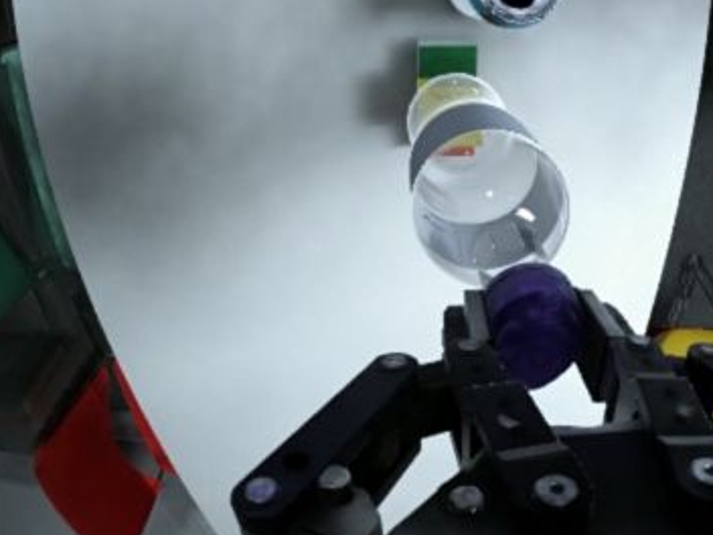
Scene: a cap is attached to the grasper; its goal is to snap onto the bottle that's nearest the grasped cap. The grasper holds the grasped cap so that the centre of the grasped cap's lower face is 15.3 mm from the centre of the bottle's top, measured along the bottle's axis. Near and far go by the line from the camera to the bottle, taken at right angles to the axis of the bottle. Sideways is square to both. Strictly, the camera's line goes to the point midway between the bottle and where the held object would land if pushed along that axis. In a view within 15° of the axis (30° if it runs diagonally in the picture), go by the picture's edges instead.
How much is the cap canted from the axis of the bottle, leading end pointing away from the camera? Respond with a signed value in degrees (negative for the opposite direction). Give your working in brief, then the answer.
If it were straight, the cap would be seen about 38° from end-on
It's seen about 37° from end-on
Its rear end leans 38 - 37 = 1° closer to the camera, so its leading end points farther from the camera
Answer: 1
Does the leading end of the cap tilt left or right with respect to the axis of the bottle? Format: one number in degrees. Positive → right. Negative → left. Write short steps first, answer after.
Leading end at (527, 303)
20 mm back along its center line: (537, 342)
If it were straight, that would be at (541, 342)
The difference has a component of 3.9 px left
At about 3.32 px/mm, that's 3.9 / 3.32 = 1.2 mm
Its rear end leans asin(1.2 / 20) = 3° that way, so its leading end points right
Answer: 3
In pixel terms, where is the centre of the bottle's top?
(516, 279)
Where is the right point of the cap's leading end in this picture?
(574, 288)
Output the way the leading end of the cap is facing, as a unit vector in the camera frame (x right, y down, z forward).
[-0.01, -0.55, 0.84]
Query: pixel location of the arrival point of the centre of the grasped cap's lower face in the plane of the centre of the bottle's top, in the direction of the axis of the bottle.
(518, 278)
